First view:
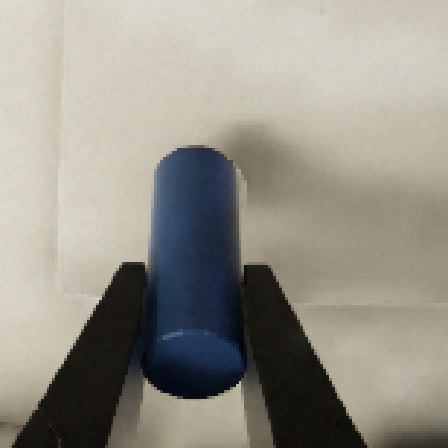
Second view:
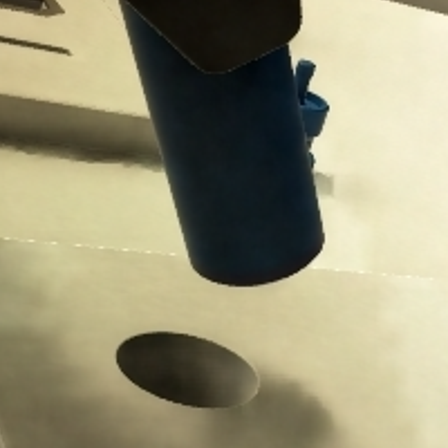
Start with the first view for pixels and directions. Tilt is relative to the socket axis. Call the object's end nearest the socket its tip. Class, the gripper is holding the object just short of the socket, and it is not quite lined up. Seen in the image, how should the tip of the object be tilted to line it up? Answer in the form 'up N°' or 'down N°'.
down 28°
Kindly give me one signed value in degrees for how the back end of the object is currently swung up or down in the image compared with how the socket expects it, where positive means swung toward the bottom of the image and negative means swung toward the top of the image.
+28°
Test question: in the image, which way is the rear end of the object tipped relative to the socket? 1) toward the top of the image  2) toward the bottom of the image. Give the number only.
2
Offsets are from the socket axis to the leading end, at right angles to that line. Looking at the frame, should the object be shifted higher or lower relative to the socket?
Lower
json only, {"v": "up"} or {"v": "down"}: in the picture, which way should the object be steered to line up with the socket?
{"v": "down"}
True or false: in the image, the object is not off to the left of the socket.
False
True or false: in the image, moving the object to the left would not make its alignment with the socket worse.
False
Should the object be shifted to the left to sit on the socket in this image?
No
